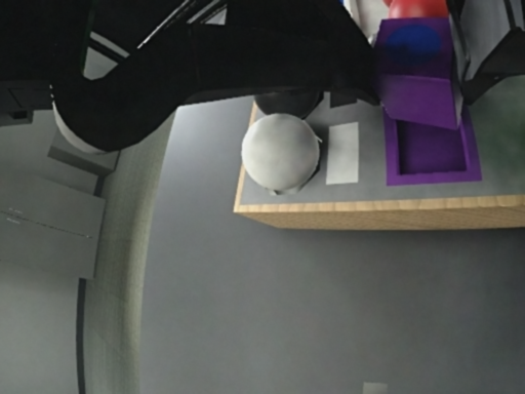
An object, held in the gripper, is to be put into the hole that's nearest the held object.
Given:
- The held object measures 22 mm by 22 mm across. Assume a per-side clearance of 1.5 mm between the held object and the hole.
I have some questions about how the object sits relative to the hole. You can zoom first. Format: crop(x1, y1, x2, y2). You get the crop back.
crop(325, 30, 525, 230)
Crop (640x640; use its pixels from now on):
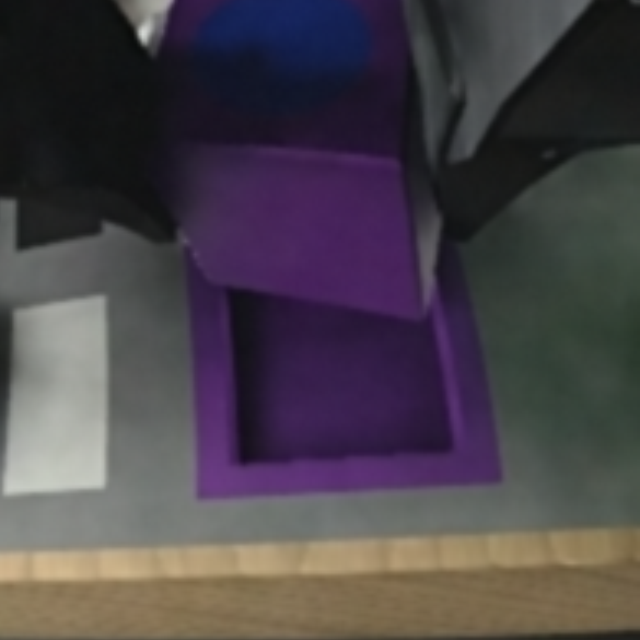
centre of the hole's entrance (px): (334, 345)
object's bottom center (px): (333, 206)
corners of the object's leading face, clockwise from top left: (251, 114), (450, 132), (425, 326), (207, 286)
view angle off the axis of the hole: 29°
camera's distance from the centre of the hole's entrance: 9.0 cm
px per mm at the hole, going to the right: 9.1
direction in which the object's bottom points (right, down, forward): [0.67, 0.26, 0.70]
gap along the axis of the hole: 11.7 mm
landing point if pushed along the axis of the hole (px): (342, 273)

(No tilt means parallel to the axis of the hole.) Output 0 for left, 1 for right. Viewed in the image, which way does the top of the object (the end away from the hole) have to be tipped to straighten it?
1

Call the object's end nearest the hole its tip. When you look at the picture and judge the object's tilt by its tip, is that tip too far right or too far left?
The tip is too far right.

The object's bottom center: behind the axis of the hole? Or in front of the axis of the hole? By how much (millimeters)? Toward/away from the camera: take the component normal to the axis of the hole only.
behind, 8.7 mm

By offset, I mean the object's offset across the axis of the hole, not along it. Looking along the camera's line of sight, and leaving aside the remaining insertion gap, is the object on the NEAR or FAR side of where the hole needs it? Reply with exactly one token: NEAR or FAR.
FAR

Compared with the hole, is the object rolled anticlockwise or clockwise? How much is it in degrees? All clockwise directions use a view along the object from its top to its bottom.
clockwise, 20°

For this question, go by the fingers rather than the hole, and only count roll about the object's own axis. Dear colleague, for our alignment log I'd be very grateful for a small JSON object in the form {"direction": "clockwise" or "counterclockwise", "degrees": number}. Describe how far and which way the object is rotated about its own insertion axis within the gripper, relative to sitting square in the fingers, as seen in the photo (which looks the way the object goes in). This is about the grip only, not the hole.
{"direction": "clockwise", "degrees": 10}
